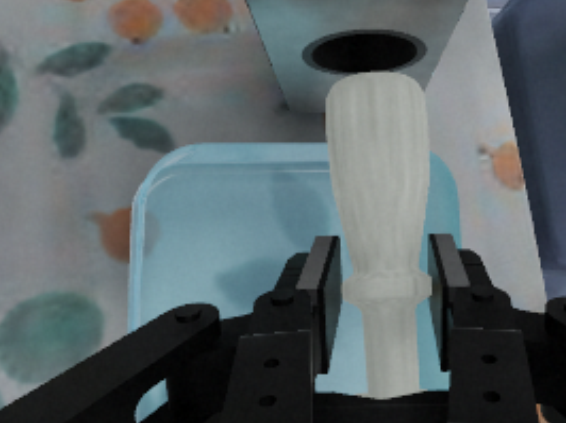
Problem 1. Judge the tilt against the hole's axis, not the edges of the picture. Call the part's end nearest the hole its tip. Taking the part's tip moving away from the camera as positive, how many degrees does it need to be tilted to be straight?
-3.6°

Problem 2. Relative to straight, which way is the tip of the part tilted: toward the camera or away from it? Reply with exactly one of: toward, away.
away

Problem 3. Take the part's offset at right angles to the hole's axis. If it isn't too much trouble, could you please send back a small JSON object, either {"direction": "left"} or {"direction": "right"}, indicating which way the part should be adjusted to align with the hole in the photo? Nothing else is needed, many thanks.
{"direction": "left"}

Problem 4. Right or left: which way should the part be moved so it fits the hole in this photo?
left

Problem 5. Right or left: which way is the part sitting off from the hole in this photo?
right
